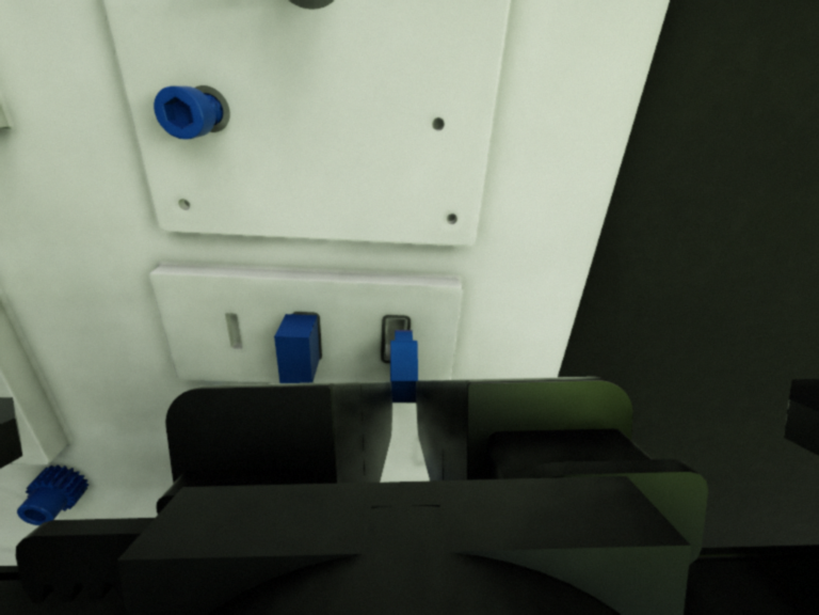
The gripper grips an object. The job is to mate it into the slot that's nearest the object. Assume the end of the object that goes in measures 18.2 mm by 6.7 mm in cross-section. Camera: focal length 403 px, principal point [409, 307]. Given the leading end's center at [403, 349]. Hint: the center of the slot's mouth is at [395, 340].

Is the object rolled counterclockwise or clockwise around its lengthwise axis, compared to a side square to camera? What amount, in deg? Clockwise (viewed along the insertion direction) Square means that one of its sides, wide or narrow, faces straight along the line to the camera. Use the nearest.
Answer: Clockwise, 2°

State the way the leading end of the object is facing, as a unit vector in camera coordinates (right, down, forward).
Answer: [-0.03, -0.47, 0.88]

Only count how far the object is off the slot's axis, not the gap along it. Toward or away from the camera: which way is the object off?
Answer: Away from the camera

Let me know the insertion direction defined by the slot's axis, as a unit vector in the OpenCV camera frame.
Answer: [-0.02, -0.48, 0.88]

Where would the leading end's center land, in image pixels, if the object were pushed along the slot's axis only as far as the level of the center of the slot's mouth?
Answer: [403, 343]

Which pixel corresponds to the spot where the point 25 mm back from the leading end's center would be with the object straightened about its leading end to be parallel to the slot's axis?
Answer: [403, 391]

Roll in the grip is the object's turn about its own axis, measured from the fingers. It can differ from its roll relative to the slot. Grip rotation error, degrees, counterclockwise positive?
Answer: -3°

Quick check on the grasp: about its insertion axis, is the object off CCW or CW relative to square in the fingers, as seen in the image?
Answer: CW

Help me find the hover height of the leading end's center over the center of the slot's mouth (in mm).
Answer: 4.4 mm

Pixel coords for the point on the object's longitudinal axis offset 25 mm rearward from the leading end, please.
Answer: [404, 390]
